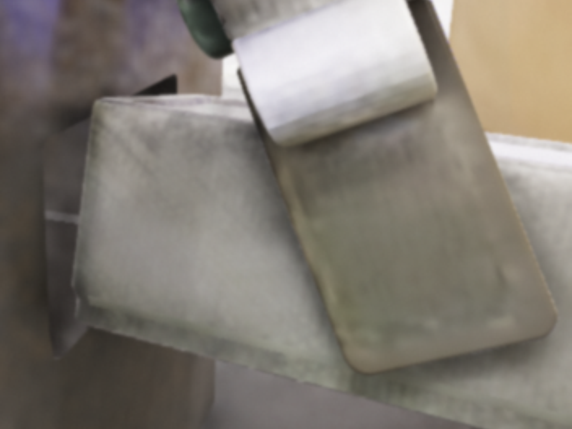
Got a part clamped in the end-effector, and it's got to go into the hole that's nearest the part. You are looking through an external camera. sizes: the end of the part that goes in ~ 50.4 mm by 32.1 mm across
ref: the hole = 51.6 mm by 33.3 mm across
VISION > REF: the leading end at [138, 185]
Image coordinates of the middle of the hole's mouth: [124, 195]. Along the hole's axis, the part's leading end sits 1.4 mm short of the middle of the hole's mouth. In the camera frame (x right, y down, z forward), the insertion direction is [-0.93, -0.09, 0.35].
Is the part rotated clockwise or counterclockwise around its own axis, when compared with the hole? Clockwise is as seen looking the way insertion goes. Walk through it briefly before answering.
Across its leading end, its midline runs from [127, 275] to [149, 92]
Matched to the hole, that would run from [134, 269] to [143, 94]
So it's rolled about 11° clockwise
Final answer: clockwise
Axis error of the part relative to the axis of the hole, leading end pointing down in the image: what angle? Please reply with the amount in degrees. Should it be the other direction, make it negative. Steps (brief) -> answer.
Leading end at [138, 185]
50 mm back along its center line: [460, 245]
If it were straight, that would be at [463, 226]
The difference has a component of 19.0 px down in the image
At about 7.04 px/mm, that's 19.0 / 7.04 = 2.7 mm
Its tail end leans asin(2.7 / 50) = 3° that way, so its leading end points up in the image
Final answer: -3
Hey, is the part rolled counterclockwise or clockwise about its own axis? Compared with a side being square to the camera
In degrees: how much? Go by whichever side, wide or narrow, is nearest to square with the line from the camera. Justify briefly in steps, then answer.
Across its leading end, its midline runs from [127, 275] to [149, 92]
Square to the camera, that would run from [121, 278] to [155, 94]
So it's rolled about 11° counterclockwise
Final answer: 11 degrees counterclockwise
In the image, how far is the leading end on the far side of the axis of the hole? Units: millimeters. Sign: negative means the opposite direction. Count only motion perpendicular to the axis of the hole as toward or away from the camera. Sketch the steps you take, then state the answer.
Leading end at [138, 185], hole at [124, 195]
Gap along the axis ≈ 1.4 mm
Pushed straight in, it lands at [130, 184]
Its miss has a component of 4.5 px away from the camera
Scale that way ≈ 2.25 px/mm
Offset = 4.5 / 2.25 = 2.0 mm
Final answer: +2.0
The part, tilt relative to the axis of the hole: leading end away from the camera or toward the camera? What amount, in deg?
1 degree toward
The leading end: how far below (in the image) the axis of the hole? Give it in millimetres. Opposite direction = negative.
-2.0
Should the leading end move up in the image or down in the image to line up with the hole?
down
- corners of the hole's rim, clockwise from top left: [41, 136], [177, 72], [175, 232], [50, 370]
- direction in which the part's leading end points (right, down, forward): [-0.93, -0.14, 0.33]
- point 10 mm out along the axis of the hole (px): [181, 203]
